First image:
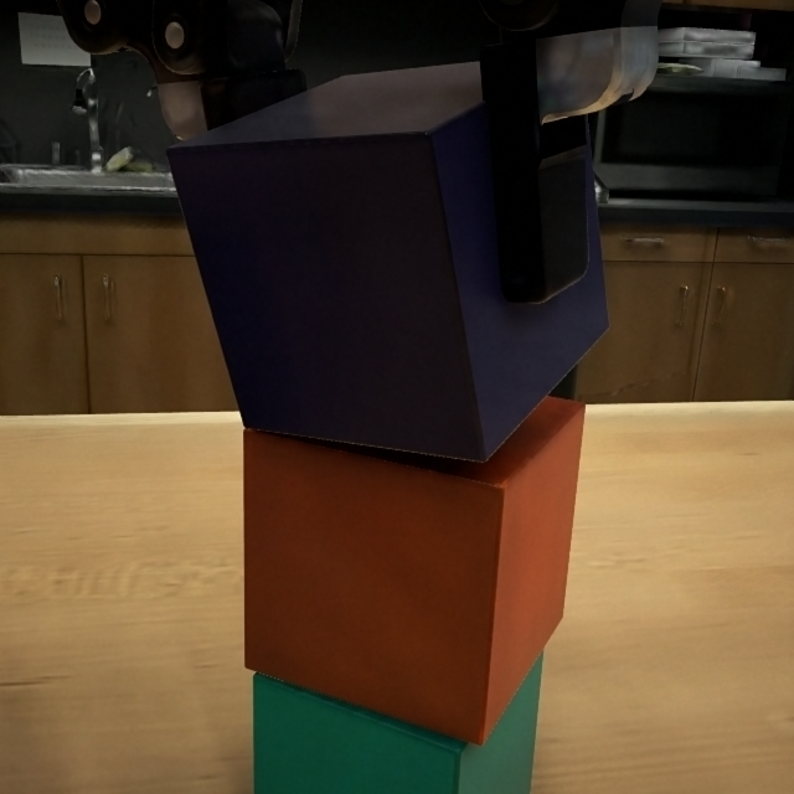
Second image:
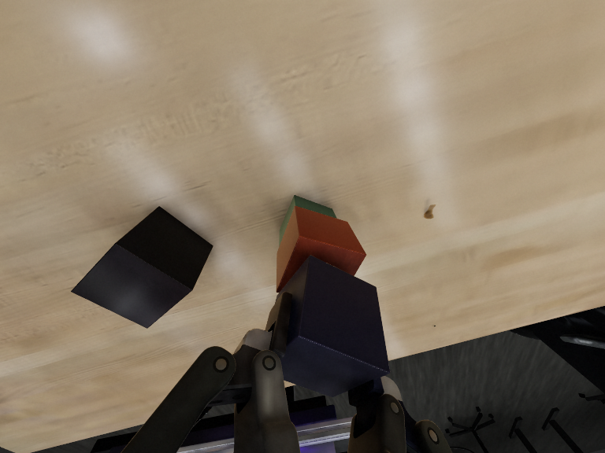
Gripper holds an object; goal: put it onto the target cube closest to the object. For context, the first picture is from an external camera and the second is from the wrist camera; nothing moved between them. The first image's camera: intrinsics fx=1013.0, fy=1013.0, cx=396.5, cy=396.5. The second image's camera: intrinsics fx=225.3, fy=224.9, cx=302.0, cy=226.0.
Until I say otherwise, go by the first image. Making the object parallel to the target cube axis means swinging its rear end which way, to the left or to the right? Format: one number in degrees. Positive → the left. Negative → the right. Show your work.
Leading end at (431, 377)
50 mm back along its center line: (376, 99)
If it were straight, that would be at (448, 89)
The difference has a component of 69.4 px to the left
At about 6.14 px/mm, that's 69.4 / 6.14 = 11.3 mm
Its rear end leans asin(11.3 / 50) = 13° that way, so its leading end points to the right
Answer: -13

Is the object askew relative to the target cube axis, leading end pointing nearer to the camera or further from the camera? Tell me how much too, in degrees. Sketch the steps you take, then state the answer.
If it were straight, the object would be seen about 73° from end-on
It's seen about 65° from end-on
Its rear end leans 73 - 65 = 8° nearer to the camera, so its leading end points further from the camera
Answer: further, 8°

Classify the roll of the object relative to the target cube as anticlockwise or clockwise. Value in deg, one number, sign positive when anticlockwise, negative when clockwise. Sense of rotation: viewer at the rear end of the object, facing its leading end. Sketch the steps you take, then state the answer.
Across its leading end, its midline runs from (324, 367) to (554, 389)
Matched to the target cube, that would run from (315, 375) to (561, 381)
So it's rolled about 8° clockwise
Answer: -8

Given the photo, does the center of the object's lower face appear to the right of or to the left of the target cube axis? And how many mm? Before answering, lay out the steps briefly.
Leading end at (431, 377), target cube at (424, 414)
Gap along the axis ≈ 9.4 mm
Pushed straight on, it lands at (428, 426)
Its miss has a component of 4.2 px to the right
Scale that way ≈ 5.34 px/mm
Offset = 4.2 / 5.34 = 0.8 mm
Answer: right, 0.8 mm

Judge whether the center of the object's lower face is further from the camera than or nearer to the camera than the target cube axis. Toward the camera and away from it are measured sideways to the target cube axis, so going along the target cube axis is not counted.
nearer

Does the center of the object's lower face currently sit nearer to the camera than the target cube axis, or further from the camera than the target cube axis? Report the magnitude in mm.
nearer, 6.9 mm

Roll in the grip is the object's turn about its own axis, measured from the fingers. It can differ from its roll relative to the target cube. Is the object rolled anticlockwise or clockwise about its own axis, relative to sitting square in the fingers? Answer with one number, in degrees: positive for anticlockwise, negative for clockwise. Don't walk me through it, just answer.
-2
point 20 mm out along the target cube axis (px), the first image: (430, 311)
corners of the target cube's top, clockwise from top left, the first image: (239, 428), (367, 361), (589, 401), (504, 487)
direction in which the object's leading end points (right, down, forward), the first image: [0.19, 0.88, 0.43]
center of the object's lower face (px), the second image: (323, 291)
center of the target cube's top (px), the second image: (320, 274)
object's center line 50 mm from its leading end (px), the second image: (317, 371)
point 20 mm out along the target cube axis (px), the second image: (325, 295)
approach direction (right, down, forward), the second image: [-0.09, -0.47, 0.88]
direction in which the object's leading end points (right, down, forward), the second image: [0.13, -0.59, 0.79]
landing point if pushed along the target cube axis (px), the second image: (321, 281)

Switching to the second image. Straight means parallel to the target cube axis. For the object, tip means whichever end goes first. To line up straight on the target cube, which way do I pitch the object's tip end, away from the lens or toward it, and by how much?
Away from the lens, 6°

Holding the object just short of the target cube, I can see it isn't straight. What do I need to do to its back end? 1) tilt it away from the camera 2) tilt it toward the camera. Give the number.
2
